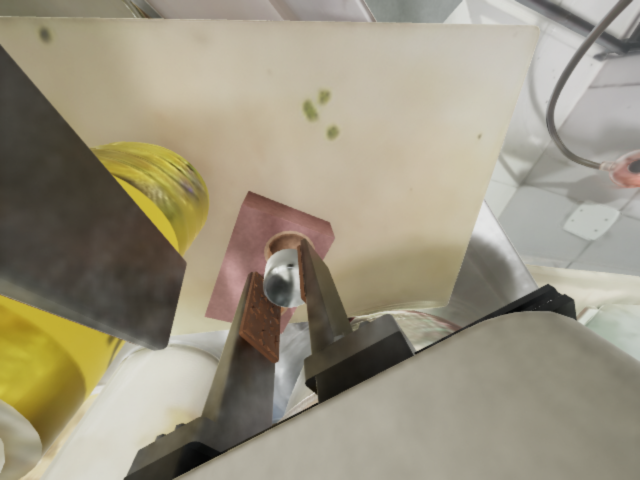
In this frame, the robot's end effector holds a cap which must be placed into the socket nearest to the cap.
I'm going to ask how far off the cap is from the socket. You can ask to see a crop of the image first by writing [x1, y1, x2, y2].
[230, 190, 340, 300]
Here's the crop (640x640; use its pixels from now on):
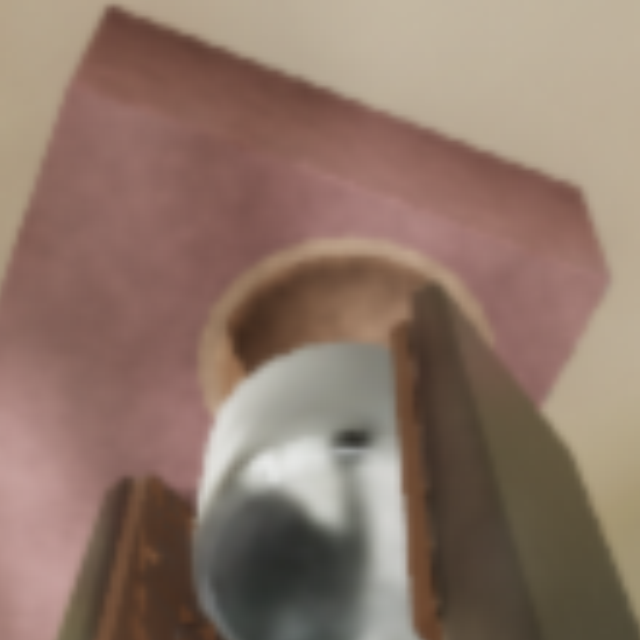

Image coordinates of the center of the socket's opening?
(349, 368)

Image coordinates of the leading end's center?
(346, 463)

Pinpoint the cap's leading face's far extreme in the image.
(346, 575)

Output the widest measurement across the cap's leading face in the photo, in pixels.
277

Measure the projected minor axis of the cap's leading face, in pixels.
233

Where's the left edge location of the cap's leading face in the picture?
(206, 465)

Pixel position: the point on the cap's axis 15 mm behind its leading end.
(348, 545)

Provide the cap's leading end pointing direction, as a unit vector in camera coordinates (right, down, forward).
[-0.12, -0.43, 0.89]

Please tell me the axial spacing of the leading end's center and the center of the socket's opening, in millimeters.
16

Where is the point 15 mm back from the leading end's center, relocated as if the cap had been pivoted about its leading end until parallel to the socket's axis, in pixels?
(346, 552)

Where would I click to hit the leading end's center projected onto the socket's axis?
(348, 446)

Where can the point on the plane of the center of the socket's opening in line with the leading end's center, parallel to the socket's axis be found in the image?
(347, 384)

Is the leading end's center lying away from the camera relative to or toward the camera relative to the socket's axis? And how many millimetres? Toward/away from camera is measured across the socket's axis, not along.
2 mm away
